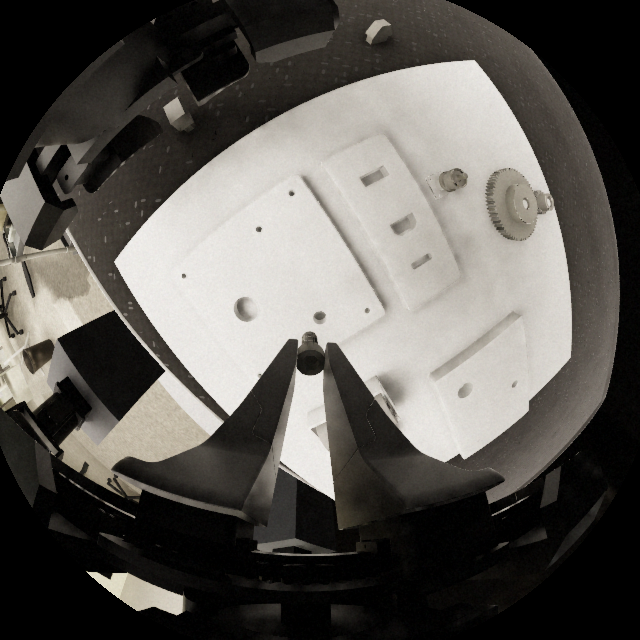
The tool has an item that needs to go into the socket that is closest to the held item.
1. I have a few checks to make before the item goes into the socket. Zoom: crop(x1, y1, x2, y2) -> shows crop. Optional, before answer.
crop(270, 290, 370, 390)
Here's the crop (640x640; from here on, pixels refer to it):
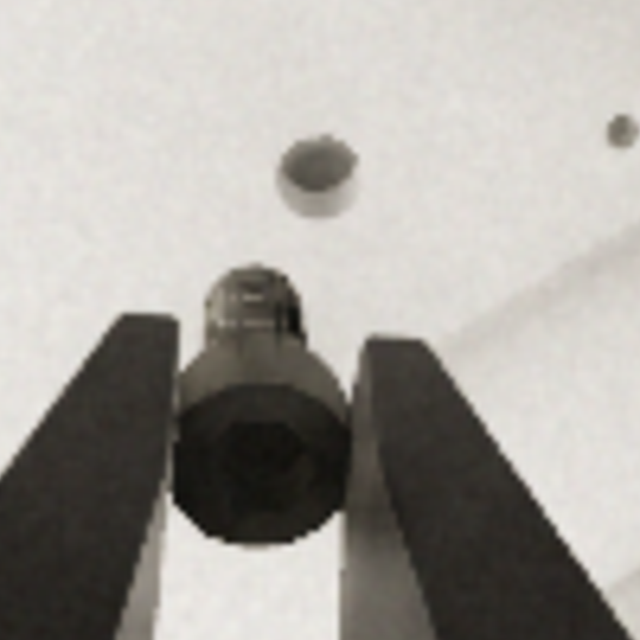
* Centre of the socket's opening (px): x=320, y=179
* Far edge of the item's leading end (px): x=256, y=353
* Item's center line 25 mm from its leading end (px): x=258, y=445
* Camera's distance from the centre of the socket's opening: 15.6 cm
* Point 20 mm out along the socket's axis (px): x=329, y=246
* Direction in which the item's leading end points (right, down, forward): [-0.06, -0.30, 0.95]
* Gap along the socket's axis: 33.3 mm
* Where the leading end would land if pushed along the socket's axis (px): x=253, y=183
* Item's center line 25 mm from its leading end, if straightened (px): x=252, y=450
